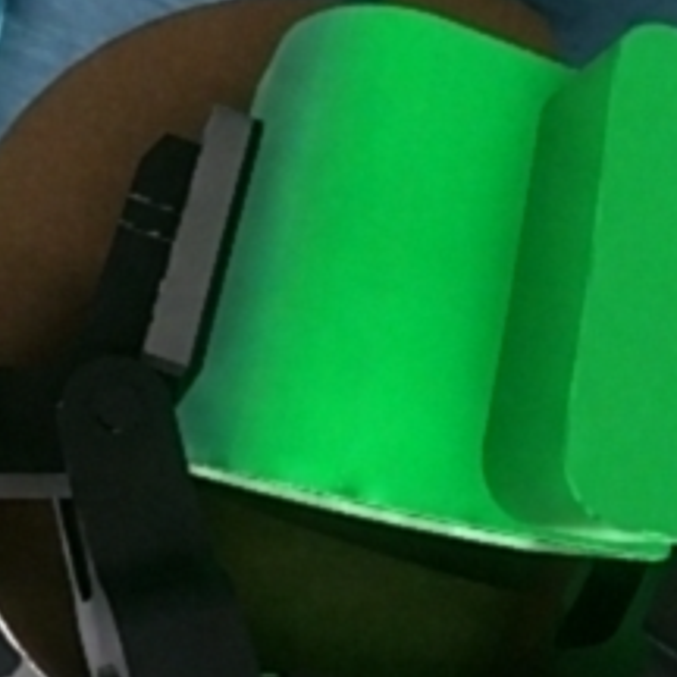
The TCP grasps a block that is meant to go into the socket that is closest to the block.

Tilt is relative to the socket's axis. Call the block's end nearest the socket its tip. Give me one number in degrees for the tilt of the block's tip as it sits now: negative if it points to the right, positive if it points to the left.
-5°
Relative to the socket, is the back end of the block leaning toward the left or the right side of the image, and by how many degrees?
Toward the left side, 5 degrees
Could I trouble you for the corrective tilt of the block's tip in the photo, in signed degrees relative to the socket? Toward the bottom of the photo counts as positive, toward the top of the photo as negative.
+10°
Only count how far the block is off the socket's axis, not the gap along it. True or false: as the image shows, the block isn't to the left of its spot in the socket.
False
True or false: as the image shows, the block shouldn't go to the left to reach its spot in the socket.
True
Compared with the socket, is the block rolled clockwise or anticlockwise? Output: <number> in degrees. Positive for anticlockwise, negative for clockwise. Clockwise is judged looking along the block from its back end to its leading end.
6
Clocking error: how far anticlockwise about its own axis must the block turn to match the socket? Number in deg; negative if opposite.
-6
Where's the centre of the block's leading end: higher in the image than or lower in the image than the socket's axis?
higher
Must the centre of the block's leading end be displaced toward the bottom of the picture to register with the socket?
yes
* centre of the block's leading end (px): (393, 321)
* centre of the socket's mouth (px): (403, 365)
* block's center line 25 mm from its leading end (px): (456, 289)
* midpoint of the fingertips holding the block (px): (444, 232)
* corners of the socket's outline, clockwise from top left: (285, 137), (583, 274), (530, 596), (160, 474)
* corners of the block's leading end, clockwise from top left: (258, 85), (587, 201), (531, 550), (147, 460)
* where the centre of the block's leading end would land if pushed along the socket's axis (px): (374, 335)
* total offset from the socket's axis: 7 mm
